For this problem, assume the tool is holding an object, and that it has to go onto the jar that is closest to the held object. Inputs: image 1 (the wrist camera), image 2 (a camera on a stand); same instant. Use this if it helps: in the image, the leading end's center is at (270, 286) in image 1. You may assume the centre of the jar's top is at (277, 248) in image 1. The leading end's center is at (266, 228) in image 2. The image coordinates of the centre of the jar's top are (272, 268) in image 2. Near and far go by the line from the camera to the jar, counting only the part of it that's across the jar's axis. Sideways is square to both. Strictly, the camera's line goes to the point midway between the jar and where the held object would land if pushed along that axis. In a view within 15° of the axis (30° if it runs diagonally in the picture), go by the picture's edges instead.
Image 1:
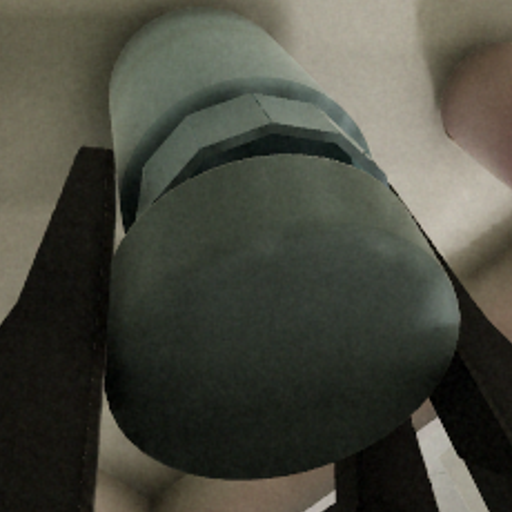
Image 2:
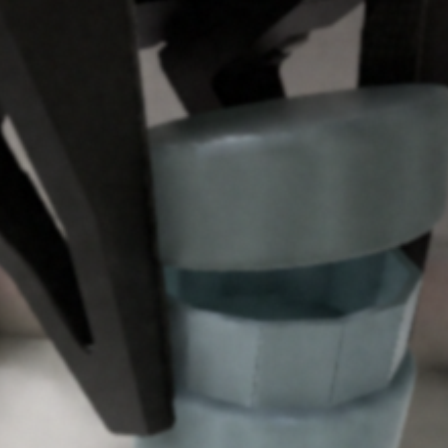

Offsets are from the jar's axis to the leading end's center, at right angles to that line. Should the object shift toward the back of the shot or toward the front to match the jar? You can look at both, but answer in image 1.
Toward the front
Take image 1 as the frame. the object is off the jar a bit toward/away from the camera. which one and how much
away, 2 mm
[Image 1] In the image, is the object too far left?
Yes
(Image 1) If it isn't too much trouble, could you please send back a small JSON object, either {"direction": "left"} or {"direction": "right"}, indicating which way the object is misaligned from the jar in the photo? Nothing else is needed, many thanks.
{"direction": "left"}
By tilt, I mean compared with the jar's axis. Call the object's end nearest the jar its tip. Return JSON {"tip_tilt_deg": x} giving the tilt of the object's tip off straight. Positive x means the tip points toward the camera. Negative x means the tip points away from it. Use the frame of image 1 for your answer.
{"tip_tilt_deg": 7}
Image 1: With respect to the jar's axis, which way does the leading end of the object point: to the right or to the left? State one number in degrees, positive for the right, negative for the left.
5
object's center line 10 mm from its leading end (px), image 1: (286, 339)
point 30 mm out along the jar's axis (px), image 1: (346, 389)
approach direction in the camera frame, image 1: [-0.33, -0.48, 0.81]
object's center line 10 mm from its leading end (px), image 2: (266, 159)
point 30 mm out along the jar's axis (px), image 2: (298, 43)
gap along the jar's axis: 5 mm
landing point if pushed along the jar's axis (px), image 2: (263, 258)
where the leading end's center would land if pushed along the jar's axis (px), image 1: (262, 268)
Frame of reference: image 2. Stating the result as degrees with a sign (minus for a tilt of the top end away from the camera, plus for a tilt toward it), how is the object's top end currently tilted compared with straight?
-6°
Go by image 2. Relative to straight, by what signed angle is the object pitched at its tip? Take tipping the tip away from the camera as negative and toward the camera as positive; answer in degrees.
+6°
